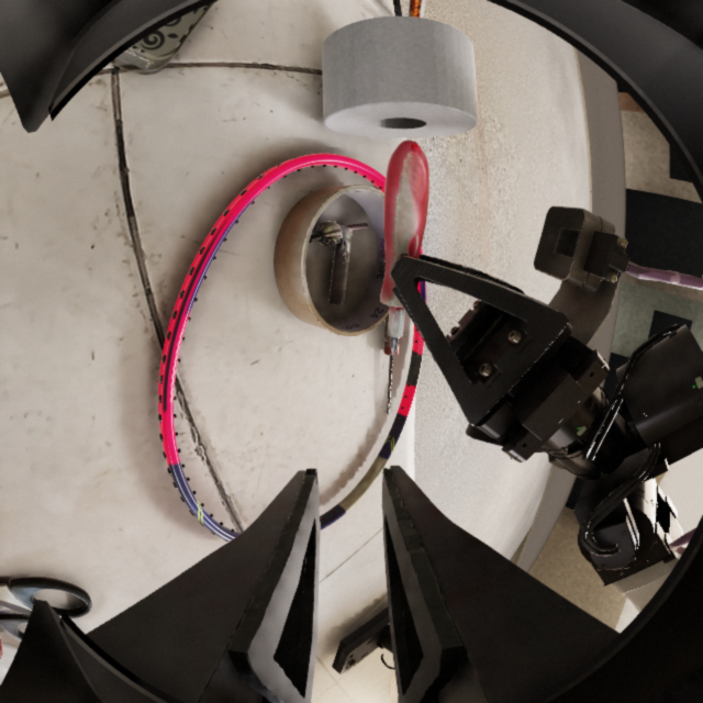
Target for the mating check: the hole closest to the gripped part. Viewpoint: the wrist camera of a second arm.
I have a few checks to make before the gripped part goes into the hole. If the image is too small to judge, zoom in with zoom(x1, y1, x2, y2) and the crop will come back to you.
zoom(300, 70, 540, 310)
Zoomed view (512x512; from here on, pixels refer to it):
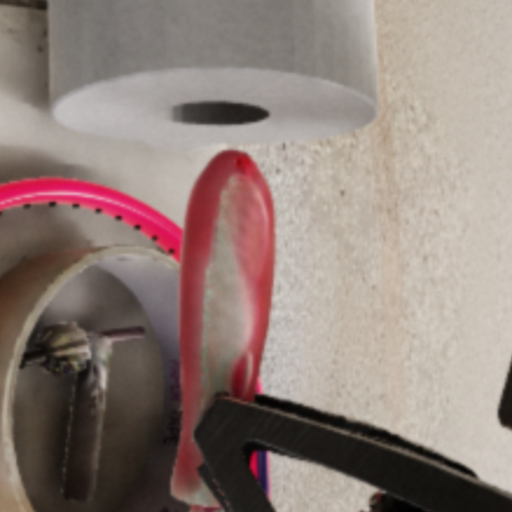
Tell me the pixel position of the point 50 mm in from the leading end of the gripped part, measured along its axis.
(219, 372)
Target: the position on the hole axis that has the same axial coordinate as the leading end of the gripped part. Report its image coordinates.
(216, 162)
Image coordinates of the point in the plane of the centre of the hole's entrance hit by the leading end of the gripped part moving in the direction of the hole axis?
(232, 98)
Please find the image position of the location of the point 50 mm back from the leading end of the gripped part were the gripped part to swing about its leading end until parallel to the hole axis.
(235, 373)
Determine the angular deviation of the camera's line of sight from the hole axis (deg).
77°
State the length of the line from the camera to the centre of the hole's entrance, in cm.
19.1 cm
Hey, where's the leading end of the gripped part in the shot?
(233, 151)
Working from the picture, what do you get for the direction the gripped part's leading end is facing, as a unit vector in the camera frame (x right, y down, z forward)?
[0.05, -0.92, -0.39]
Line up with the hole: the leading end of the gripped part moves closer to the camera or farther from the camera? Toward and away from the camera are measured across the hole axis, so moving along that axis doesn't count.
Farther
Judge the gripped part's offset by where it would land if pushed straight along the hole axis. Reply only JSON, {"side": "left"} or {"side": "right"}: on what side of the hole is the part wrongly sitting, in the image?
{"side": "right"}
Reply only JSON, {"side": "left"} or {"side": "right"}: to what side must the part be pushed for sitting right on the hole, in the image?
{"side": "left"}
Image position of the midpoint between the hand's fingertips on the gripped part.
(202, 409)
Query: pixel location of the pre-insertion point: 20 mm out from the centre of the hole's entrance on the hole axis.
(217, 193)
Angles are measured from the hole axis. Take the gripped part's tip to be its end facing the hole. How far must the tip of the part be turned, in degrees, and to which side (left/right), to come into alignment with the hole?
4 degrees, left
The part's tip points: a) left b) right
b
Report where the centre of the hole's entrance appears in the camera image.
(215, 114)
